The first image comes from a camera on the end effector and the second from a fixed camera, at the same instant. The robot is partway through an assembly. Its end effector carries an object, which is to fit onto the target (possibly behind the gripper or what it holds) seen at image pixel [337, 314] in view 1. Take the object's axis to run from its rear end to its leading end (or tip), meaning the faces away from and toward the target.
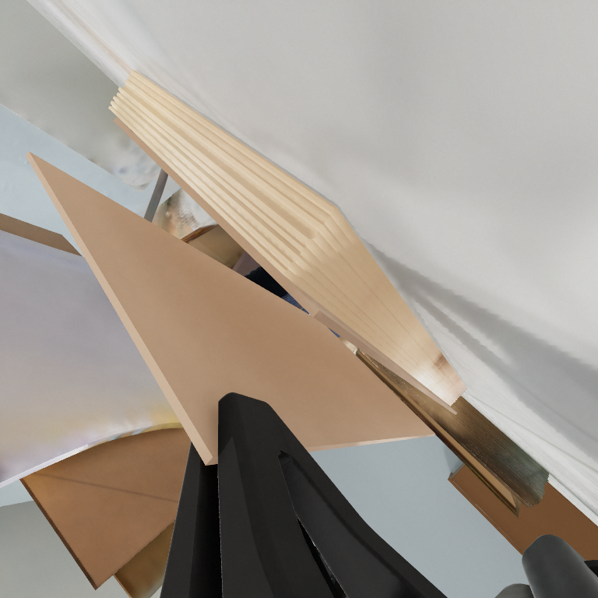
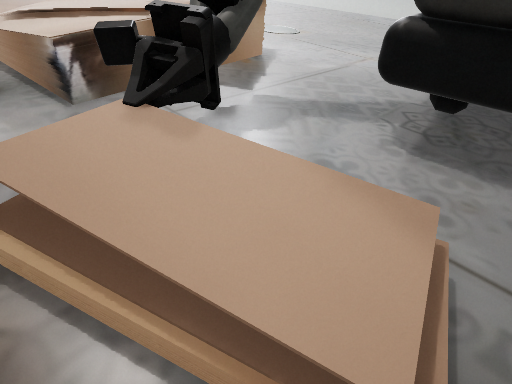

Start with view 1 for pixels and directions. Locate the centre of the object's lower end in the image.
(304, 343)
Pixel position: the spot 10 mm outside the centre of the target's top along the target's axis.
(326, 326)
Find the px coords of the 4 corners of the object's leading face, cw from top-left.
(19, 146), (322, 322), (436, 434), (212, 457)
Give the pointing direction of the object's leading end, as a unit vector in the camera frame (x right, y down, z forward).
[0.65, -0.75, -0.09]
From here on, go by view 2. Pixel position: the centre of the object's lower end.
(203, 185)
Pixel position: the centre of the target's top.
(220, 229)
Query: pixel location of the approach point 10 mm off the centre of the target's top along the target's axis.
(220, 216)
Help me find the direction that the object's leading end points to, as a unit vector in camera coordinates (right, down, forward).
[-0.10, 0.81, 0.58]
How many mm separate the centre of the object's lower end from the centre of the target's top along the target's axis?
23.4 mm
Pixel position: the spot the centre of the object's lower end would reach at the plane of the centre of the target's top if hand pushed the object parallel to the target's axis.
(203, 215)
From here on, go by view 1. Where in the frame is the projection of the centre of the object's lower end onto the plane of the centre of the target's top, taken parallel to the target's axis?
(333, 311)
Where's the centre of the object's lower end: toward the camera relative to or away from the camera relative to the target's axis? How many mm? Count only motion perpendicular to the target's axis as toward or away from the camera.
toward, 17.3 mm
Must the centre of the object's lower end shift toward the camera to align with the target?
no
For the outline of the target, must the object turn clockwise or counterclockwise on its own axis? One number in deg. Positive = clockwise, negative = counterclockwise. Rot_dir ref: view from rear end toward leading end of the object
-2
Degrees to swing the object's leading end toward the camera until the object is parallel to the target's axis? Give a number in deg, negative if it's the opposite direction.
-1
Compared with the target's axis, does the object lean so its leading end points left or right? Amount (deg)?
0°
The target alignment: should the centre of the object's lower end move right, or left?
right
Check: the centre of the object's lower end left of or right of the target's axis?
left
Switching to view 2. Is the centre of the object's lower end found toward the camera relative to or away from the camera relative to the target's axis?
away
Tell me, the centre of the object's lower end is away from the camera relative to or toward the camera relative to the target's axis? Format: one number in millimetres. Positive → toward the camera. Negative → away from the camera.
-13.9
